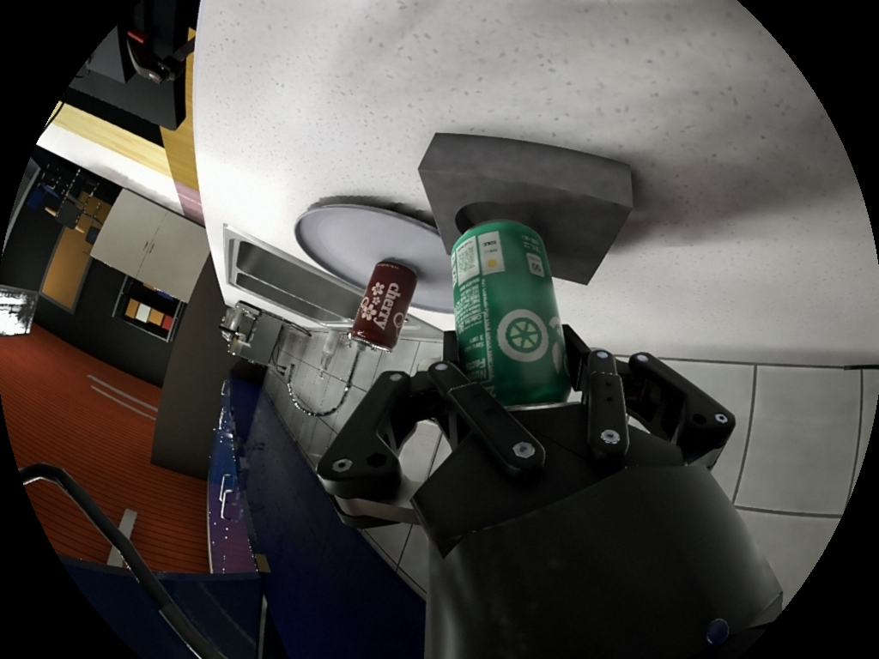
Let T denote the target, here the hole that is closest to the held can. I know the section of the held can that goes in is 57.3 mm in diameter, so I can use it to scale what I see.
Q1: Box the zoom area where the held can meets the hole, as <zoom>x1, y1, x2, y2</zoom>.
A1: <zoom>330, 150, 630, 450</zoom>
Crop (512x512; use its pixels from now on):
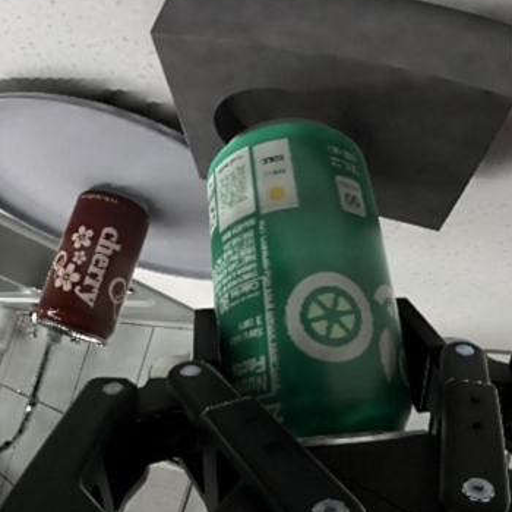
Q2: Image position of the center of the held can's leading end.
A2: [284, 158]
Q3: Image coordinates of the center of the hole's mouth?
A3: [288, 138]
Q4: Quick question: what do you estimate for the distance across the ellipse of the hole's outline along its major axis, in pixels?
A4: 155 px
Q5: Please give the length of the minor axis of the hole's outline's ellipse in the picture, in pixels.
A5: 84 px
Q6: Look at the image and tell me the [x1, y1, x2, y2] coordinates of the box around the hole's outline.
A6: [214, 87, 364, 178]
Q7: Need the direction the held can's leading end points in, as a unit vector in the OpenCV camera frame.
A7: [-0.03, -0.93, 0.37]
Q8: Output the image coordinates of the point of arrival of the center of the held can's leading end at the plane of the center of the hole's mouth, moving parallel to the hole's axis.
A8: [289, 137]
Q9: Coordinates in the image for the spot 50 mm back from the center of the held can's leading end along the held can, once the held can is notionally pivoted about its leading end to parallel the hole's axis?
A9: [250, 284]
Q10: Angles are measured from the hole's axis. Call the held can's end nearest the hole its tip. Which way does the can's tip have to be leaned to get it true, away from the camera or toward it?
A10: Toward
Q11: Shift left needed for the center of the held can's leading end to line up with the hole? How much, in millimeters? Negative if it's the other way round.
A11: 0.5
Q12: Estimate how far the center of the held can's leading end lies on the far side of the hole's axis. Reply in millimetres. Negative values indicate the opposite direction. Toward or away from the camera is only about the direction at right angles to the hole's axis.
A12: -0.3
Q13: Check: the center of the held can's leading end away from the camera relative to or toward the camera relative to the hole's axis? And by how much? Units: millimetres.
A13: Toward, 0.3 mm
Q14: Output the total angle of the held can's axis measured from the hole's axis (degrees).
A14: 20°
